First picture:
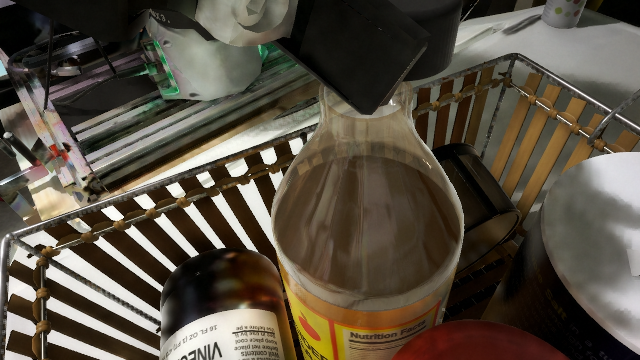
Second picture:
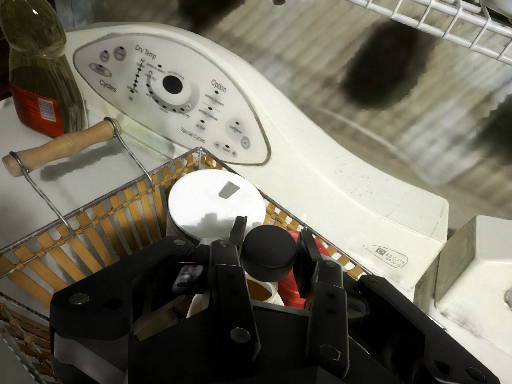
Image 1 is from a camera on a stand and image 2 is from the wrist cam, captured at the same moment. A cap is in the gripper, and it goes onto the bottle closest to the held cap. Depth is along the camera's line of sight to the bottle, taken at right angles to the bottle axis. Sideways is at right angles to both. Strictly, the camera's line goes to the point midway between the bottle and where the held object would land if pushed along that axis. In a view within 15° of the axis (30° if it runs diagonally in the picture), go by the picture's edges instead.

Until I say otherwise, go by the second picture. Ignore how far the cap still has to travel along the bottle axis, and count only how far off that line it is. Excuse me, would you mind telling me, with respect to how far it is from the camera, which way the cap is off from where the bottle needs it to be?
Too far from the camera

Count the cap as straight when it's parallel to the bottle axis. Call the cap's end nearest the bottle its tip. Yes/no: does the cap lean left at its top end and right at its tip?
yes

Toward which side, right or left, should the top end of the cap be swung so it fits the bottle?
right
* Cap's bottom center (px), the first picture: (388, 50)
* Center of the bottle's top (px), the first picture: (366, 90)
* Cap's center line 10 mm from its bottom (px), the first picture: (393, 7)
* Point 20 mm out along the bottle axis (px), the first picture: (367, 20)
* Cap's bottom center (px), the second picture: (266, 259)
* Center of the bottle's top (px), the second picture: (256, 282)
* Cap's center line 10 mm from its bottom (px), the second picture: (270, 248)
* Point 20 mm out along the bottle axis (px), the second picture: (265, 263)
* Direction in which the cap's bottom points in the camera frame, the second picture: [-0.15, 0.71, 0.69]
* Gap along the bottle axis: 14.9 mm
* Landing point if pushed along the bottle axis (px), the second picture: (260, 272)
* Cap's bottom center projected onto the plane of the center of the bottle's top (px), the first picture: (385, 101)

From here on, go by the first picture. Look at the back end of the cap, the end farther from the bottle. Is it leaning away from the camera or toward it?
Away

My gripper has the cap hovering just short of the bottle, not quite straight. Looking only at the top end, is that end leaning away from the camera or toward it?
Away from the camera.
